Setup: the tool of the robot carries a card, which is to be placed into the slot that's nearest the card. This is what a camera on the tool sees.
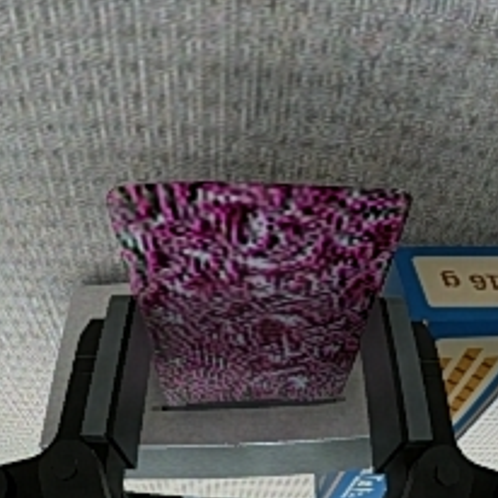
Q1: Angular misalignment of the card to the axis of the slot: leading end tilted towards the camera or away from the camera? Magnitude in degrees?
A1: 4° away

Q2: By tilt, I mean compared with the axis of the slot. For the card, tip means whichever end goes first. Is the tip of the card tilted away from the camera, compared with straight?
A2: Yes

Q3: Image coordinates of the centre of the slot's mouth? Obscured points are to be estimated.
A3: [249, 403]

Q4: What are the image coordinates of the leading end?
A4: [254, 401]

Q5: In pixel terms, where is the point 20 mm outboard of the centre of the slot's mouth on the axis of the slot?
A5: [249, 371]

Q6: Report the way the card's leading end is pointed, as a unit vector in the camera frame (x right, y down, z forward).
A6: [0.08, 0.55, 0.83]

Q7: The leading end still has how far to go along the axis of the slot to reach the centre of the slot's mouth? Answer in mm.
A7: 2.0 mm

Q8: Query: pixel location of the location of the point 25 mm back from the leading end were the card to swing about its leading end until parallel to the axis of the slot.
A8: [256, 357]

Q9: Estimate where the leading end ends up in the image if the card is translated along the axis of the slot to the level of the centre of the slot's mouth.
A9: [254, 404]
